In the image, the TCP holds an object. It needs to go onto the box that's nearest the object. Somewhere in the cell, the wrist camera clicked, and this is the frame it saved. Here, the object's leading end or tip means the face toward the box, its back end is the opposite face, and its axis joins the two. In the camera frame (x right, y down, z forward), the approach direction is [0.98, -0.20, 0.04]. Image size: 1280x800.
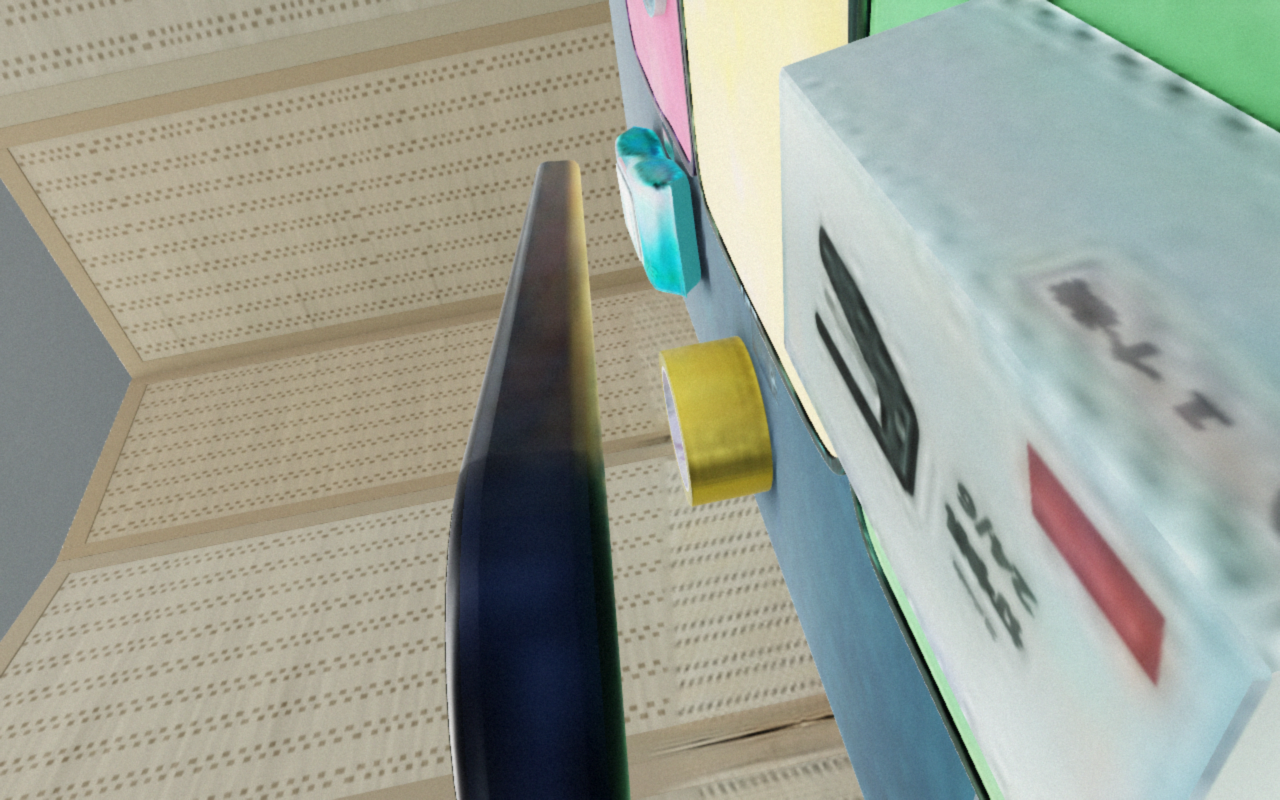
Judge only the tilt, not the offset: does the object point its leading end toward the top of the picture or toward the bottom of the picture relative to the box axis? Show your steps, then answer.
Leading end at (605, 497)
10 mm back along its center line: (540, 503)
If it were straight, that would be at (541, 510)
The difference has a component of 7.7 px toward the top of the picture
At about 6.61 px/mm, that's 7.7 / 6.61 = 1.2 mm
Its back end leans asin(1.2 / 10) = 7° that way, so its leading end points toward the bottom of the picture
Final answer: Down

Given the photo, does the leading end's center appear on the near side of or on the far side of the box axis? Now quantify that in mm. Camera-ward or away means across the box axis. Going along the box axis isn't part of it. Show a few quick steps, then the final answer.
Leading end at (605, 497), box at (898, 424)
Gap along the axis ≈ 44.4 mm
Pushed straight on, it lands at (887, 440)
Its miss has a component of 13.9 px to the far side
Scale that way ≈ 2.06 px/mm
Offset = 13.9 / 2.06 = 6.7 mm
Final answer: Far side, 6.7 mm

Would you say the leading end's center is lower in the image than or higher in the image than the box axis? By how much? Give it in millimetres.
Lower, 2.0 mm

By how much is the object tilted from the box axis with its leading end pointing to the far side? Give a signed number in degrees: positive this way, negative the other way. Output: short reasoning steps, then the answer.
Leading end at (605, 497)
10 mm back along its center line: (540, 503)
If it were straight, that would be at (541, 510)
The difference has a component of 0.1 px to the near side
At about 0.62 px/mm, that's 0.1 / 0.62 = 0.2 mm
Its back end leans asin(0.2 / 10) = 1° that way, so its leading end points to the far side
Final answer: 1

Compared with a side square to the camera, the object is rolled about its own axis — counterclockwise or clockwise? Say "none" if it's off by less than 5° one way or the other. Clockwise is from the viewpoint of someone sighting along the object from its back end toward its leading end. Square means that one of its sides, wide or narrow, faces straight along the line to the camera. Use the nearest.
Clockwise

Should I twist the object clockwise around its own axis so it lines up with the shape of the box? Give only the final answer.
Yes

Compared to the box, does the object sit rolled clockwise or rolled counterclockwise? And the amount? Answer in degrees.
Counterclockwise, 17°
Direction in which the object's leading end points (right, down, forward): [1.00, -0.08, 0.05]
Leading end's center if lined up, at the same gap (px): (602, 484)
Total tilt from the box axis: 7°
